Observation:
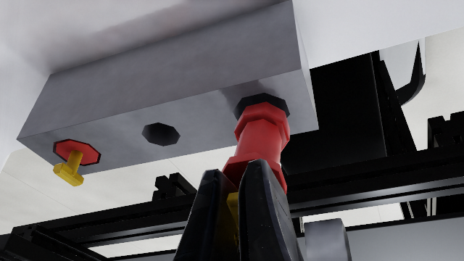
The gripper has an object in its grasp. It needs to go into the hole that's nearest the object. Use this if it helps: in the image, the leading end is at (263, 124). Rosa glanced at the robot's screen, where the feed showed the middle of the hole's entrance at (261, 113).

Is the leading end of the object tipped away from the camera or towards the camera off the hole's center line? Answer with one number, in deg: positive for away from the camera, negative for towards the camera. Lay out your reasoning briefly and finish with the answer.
If it were straight, the object would be seen about 51° from end-on
It's seen about 28° from end-on
Its back end leans 51 - 28 = 23° towards the camera, so its leading end points away from the camera
Answer: 23
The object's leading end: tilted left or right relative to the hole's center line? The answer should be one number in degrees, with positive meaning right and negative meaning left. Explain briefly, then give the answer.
Leading end at (263, 124)
20 mm back along its center line: (258, 151)
If it were straight, that would be at (265, 168)
The difference has a component of 6.3 px left
At about 2.9 px/mm, that's 6.3 / 2.9 = 2.2 mm
Its back end leans asin(2.2 / 20) = 6° that way, so its leading end points right
Answer: 6
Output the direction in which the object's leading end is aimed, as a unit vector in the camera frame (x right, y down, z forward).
[0.17, -0.47, 0.86]
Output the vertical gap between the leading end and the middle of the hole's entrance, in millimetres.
6.5 mm
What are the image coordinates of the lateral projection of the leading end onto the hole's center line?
(261, 125)
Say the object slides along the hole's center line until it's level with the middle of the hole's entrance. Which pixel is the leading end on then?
(263, 112)
